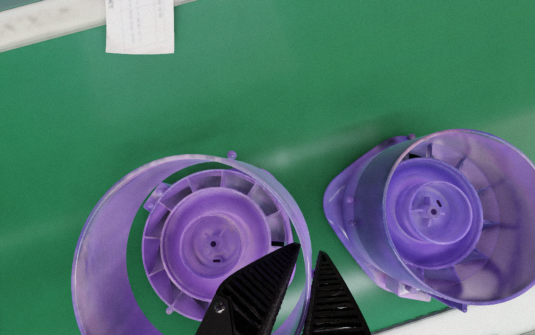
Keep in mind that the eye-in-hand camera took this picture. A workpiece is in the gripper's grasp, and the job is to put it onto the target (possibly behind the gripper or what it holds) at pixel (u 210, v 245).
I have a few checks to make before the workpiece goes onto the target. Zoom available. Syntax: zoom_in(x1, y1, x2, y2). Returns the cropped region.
zoom_in(40, 25, 350, 335)
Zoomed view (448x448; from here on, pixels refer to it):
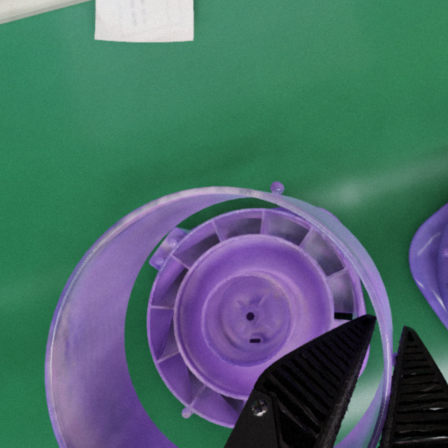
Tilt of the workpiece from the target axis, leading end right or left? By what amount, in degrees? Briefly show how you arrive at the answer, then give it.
Leading end at (252, 330)
30 mm back along its center line: (231, 347)
If it were straight, that would be at (236, 343)
The difference has a component of 5.1 px left
At about 2.63 px/mm, that's 5.1 / 2.63 = 1.9 mm
Its rear end leans asin(1.9 / 30) = 4° that way, so its leading end points right
Answer: 4° right
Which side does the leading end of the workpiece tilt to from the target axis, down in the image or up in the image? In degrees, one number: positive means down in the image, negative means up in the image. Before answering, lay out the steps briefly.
Leading end at (252, 330)
30 mm back along its center line: (231, 347)
If it were straight, that would be at (236, 343)
The difference has a component of 4.1 px down in the image
At about 2.76 px/mm, that's 4.1 / 2.76 = 1.5 mm
Its rear end leans asin(1.5 / 30) = 3° that way, so its leading end points up in the image
Answer: -3
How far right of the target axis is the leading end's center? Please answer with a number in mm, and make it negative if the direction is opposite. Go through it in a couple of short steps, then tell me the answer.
Leading end at (252, 330), target at (246, 318)
Gap along the axis ≈ 32.7 mm
Pushed straight on, it lands at (265, 319)
Its miss has a component of 18.6 px right
Scale that way ≈ 1.84 px/mm
Offset = 18.6 / 1.84 = 10.1 mm
Answer: 10.1
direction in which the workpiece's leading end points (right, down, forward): [0.07, 0.10, 0.99]
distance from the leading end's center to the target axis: 10.1 mm
